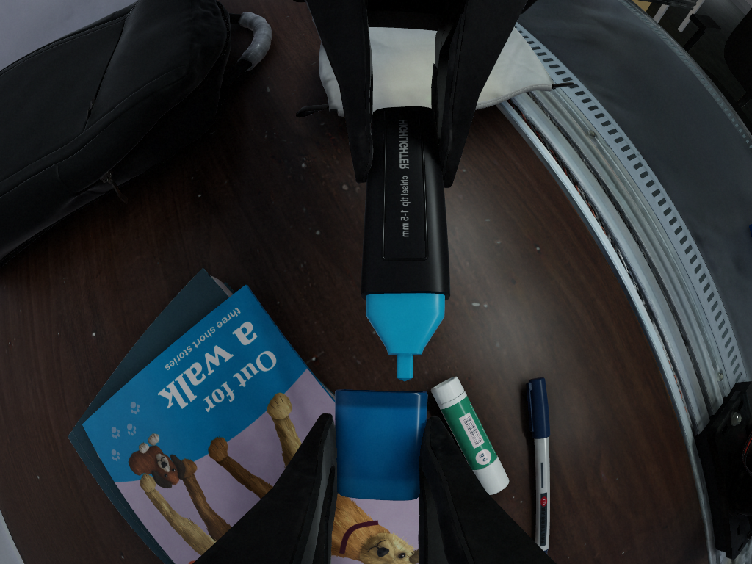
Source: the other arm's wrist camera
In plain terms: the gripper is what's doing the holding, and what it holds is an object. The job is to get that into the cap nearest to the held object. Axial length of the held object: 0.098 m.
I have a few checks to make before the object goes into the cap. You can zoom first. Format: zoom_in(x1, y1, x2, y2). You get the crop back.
zoom_in(280, 210, 510, 440)
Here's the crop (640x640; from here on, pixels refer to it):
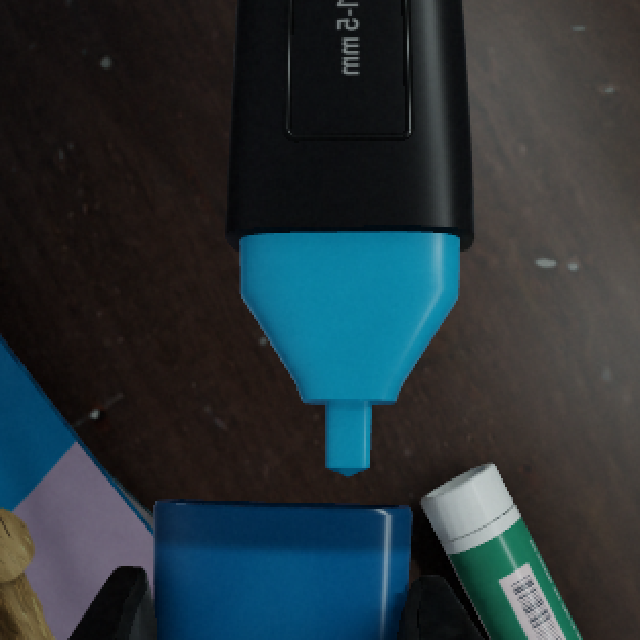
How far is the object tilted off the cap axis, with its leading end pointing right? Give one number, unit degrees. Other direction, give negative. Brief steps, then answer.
Leading end at (347, 477)
50 mm back along its center line: (350, 39)
If it were straight, that would be at (350, 37)
The difference has a component of 0.1 px left
At about 8.5 px/mm, that's 0.1 / 8.5 = 0.0 mm
Its rear end leans asin(0.0 / 50) = 0° that way
=> 0
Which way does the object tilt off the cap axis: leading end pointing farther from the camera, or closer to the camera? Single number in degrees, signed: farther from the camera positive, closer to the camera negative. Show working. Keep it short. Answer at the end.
Leading end at (347, 477)
50 mm back along its center line: (350, 39)
If it were straight, that would be at (350, 37)
The difference has a component of 1.8 px farther from the camera
At about 3.67 px/mm, that's 1.8 / 3.67 = 0.5 mm
Its rear end leans asin(0.5 / 50) = 1° that way, so its leading end points closer to the camera
=> -1
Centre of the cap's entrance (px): (283, 505)
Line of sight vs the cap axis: 88 degrees
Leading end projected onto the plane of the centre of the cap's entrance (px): (346, 506)
